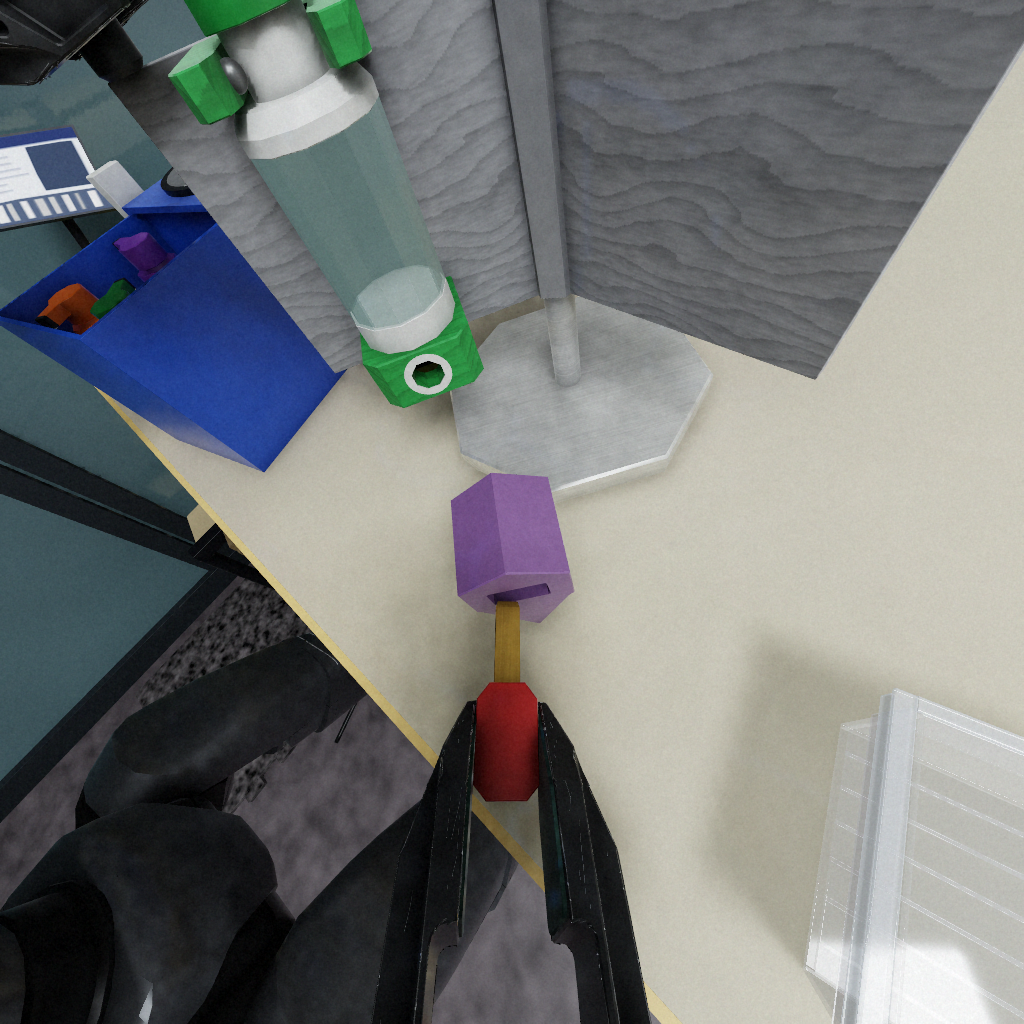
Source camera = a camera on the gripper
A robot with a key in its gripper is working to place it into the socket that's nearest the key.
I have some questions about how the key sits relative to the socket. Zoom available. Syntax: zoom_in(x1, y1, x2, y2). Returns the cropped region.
zoom_in(330, 500, 650, 820)
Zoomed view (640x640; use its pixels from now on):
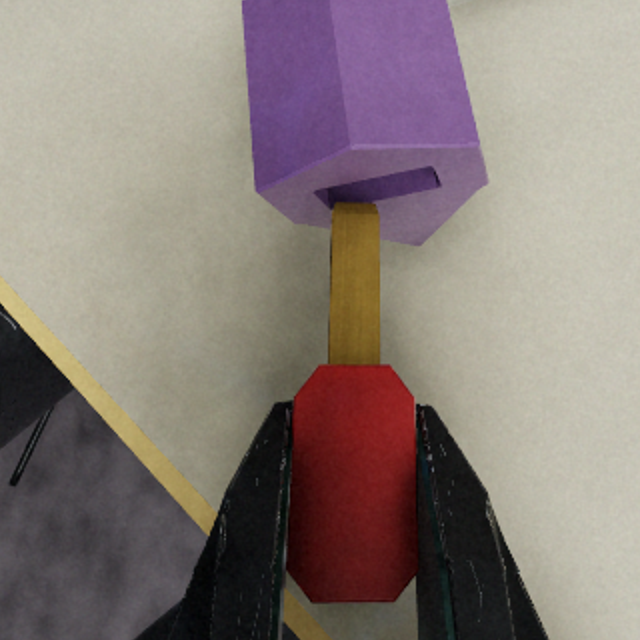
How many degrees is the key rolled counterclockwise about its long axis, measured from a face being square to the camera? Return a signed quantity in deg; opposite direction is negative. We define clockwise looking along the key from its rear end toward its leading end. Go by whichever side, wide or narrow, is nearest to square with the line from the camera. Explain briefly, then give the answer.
Across its leading end, its midline runs from x=333, y=202 to x=377, y=203
Square to the camera, that would run from x=333, y=203 to x=377, y=203
So it's rolled about 2° clockwise
=> -2
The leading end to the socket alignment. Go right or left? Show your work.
Leading end at x=355, y=203, socket at x=379, y=189
Gap along the axis ≈ 2.2 mm
Pushed straight in, it lands at x=353, y=192
Its miss has a component of 25.6 px left
Scale that way ≈ 5.2 px/mm
Offset = 25.6 / 5.2 = 4.9 mm
=> right
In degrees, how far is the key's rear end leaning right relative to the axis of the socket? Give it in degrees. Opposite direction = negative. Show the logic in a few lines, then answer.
Leading end at x=355, y=203
50 mm back along its center line: x=352, y=516
If it were straight, that would be at x=398, y=512
The difference has a component of 45.8 px left
At about 6.36 px/mm, that's 45.8 / 6.36 = 7.2 mm
Its rear end leans asin(7.2 / 50) = 8° that way, so its leading end points right
=> -8
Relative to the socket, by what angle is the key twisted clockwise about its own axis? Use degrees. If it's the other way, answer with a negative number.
16
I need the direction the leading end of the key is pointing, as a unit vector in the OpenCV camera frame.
[0.00, -0.87, 0.50]
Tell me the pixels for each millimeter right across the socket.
5.2
